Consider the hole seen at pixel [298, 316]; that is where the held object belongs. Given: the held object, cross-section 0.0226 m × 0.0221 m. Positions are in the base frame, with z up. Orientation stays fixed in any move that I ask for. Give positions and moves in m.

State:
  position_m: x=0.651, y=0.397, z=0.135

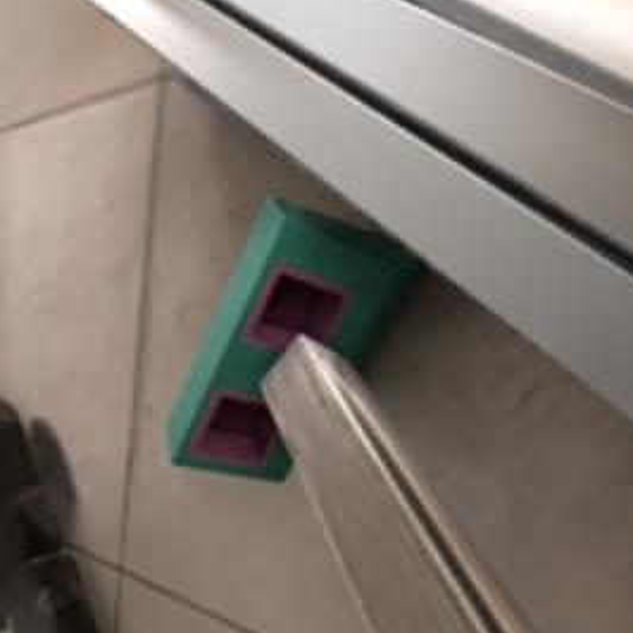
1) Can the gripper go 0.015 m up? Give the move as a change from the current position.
x=0.000, y=0.000, z=0.015
